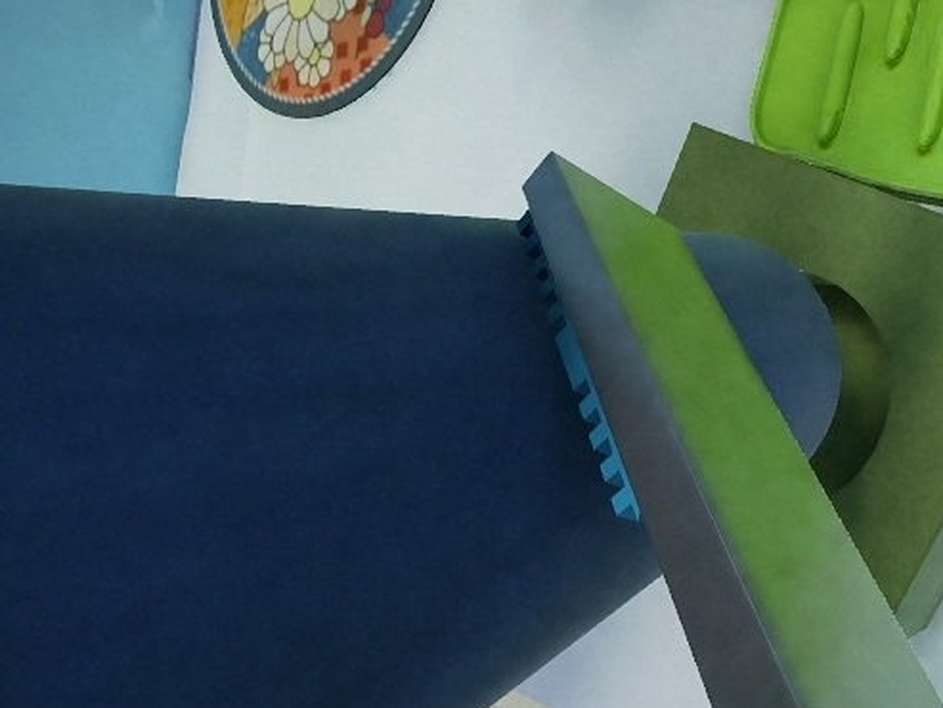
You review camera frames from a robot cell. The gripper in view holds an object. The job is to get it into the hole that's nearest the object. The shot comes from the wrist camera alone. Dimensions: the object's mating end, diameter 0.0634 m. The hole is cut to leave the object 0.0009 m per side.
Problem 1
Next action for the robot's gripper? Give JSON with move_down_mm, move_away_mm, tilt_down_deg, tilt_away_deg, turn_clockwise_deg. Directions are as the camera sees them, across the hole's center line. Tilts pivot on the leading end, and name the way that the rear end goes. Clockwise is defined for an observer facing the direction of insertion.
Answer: {"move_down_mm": 3.7, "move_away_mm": -0.2, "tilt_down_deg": -8, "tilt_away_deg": 9, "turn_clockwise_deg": 0}
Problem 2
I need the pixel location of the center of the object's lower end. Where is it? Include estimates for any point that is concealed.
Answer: (710, 369)
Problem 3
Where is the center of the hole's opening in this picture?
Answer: (770, 391)
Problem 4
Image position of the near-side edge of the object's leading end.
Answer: (841, 379)
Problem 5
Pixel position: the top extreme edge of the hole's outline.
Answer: (785, 269)
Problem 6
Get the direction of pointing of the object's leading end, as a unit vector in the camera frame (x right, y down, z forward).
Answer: [0.44, -0.19, 0.88]
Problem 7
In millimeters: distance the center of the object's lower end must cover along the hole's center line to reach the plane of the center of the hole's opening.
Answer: 34 mm
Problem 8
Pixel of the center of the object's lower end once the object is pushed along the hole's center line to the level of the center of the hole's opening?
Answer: (771, 377)
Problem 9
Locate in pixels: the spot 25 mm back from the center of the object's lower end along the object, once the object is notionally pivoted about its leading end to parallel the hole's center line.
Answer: (654, 363)
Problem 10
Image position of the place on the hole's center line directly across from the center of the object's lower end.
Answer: (709, 385)
